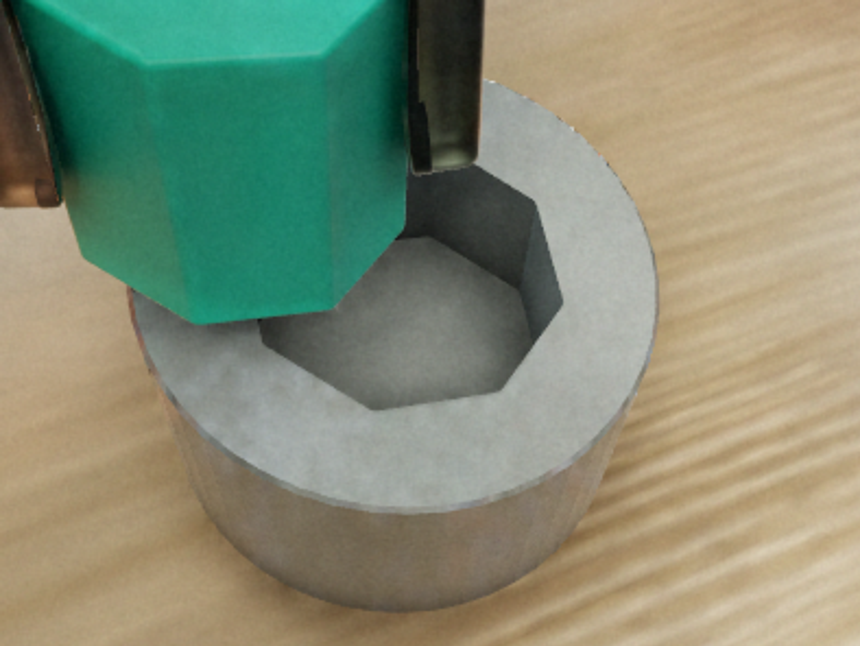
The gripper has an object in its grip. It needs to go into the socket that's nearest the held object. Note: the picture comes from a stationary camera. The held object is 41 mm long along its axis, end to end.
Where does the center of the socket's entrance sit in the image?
[405, 269]
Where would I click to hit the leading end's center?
[239, 193]
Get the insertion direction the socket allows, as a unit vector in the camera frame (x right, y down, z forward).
[-0.23, 0.35, 0.91]
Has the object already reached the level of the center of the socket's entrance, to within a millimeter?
no
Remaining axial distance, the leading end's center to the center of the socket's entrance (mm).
5 mm
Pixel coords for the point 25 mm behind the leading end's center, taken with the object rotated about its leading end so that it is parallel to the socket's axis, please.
[214, 51]
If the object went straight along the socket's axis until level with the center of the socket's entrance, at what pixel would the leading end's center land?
[244, 217]
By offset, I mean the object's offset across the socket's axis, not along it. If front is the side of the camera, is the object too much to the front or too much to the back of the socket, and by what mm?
Too much to the back, 8 mm.
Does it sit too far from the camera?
Yes.
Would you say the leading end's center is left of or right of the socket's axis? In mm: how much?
left, 19 mm
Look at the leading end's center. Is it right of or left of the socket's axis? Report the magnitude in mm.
left, 19 mm
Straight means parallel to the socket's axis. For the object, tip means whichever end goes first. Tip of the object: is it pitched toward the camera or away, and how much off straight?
Toward, 4.6°
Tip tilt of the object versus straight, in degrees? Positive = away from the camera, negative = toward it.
-4.6°
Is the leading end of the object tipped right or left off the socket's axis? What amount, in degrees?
left, 1.2 deg
